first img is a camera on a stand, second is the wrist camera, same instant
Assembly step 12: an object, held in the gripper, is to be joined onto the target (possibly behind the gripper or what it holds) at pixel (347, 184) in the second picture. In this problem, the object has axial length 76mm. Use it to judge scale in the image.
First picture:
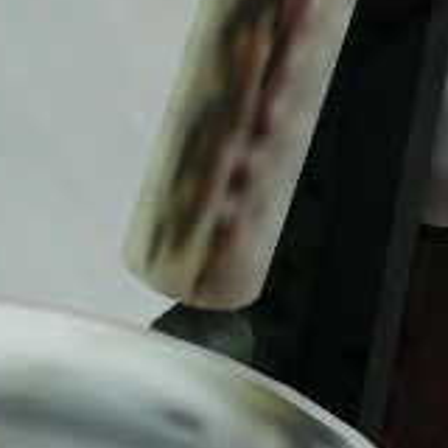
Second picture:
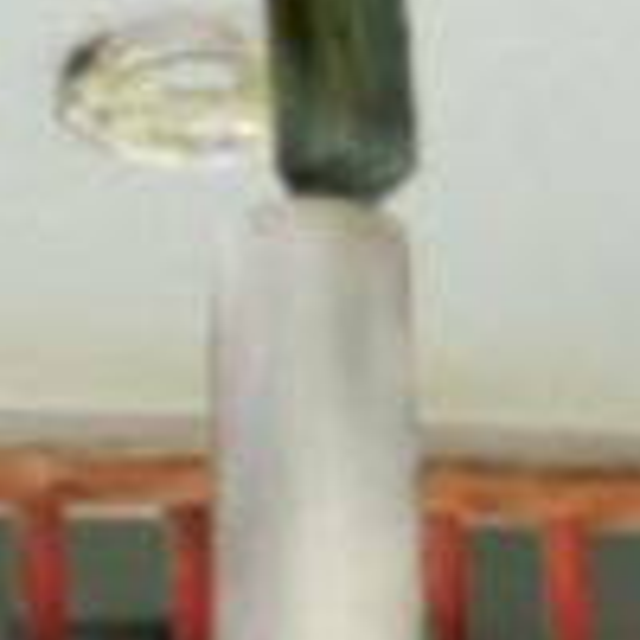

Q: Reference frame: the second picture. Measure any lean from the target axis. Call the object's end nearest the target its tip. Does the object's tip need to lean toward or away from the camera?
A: It needs to lean toward the camera.
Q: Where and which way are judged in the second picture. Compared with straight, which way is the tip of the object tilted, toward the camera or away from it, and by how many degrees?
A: Away from the camera, 8°
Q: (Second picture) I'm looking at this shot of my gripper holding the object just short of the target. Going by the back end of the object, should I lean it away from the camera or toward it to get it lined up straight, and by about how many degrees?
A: Away from the camera, 8°
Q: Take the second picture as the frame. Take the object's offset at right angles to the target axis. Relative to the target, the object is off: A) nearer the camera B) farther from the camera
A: B
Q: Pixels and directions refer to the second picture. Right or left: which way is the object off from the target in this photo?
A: It's off to the left.
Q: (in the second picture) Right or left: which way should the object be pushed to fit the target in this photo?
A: It should be pushed to the right.
